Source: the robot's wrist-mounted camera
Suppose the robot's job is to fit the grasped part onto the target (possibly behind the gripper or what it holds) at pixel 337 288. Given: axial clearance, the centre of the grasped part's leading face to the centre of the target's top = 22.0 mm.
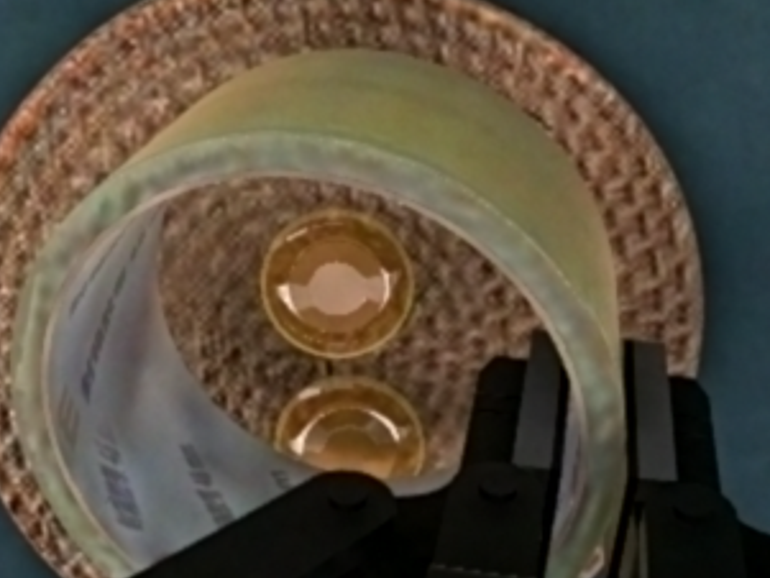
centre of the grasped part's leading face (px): (363, 293)
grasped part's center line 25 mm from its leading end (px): (338, 353)
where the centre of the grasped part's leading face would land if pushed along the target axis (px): (360, 268)
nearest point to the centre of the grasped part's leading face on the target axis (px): (338, 314)
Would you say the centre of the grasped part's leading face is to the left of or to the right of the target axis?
right
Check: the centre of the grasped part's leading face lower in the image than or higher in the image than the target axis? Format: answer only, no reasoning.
higher
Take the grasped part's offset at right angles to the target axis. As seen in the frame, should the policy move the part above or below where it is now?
Below
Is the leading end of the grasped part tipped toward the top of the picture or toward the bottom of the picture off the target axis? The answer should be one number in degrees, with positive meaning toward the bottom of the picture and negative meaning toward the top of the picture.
-10
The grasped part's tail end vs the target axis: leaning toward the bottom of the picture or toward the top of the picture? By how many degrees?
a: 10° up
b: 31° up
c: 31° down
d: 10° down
d
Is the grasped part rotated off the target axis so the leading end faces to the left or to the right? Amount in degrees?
11° right
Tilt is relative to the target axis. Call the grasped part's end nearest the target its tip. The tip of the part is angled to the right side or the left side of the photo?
It is angled to the right side.
